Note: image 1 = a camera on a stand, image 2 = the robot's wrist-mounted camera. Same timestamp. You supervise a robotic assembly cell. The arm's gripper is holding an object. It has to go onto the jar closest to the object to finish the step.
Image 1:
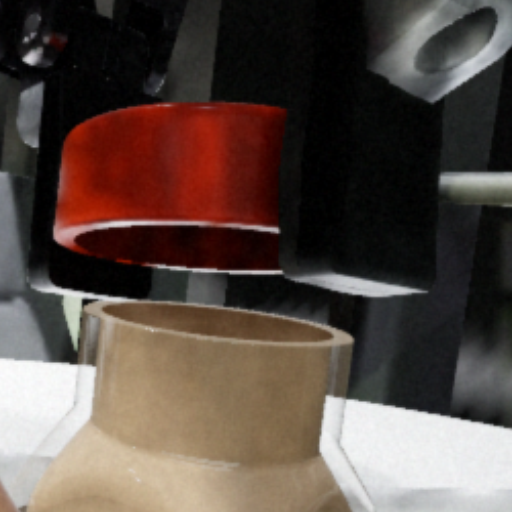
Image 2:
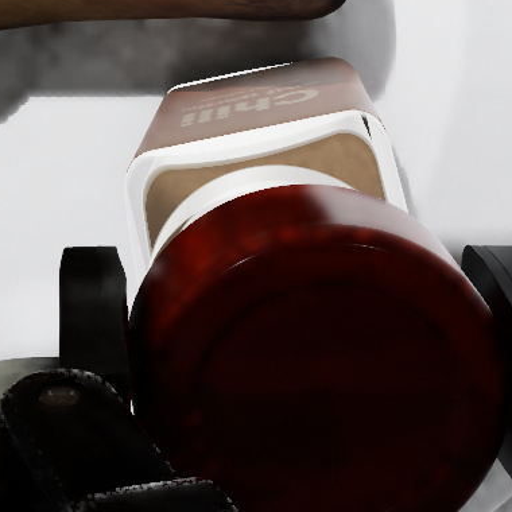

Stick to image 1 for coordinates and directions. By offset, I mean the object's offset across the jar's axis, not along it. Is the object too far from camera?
Yes
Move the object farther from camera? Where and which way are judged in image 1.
No
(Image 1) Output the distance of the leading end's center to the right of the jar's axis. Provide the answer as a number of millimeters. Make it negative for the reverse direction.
-2
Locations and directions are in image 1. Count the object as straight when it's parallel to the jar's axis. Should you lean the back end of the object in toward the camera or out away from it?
toward
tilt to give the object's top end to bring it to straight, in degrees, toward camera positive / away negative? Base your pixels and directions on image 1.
+12°
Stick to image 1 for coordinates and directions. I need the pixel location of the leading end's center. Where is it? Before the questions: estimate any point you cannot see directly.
[205, 251]
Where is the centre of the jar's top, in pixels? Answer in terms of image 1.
[214, 319]
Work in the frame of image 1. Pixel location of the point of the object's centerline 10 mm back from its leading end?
[210, 183]
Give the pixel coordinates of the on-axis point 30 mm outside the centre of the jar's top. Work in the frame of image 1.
[238, 107]
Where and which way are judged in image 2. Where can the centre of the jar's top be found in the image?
[279, 325]
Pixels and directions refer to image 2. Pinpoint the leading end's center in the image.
[299, 345]
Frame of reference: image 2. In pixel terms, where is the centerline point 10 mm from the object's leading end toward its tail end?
[315, 385]
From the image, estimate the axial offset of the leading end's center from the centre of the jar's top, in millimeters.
10
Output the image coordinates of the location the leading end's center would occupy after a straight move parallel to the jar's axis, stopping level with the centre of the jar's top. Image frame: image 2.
[297, 320]
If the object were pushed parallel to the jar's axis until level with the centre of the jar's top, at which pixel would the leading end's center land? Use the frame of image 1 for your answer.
[198, 316]
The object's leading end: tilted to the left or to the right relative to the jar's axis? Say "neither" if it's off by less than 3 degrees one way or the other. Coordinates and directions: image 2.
Left
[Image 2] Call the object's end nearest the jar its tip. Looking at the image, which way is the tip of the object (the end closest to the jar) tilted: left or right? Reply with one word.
left
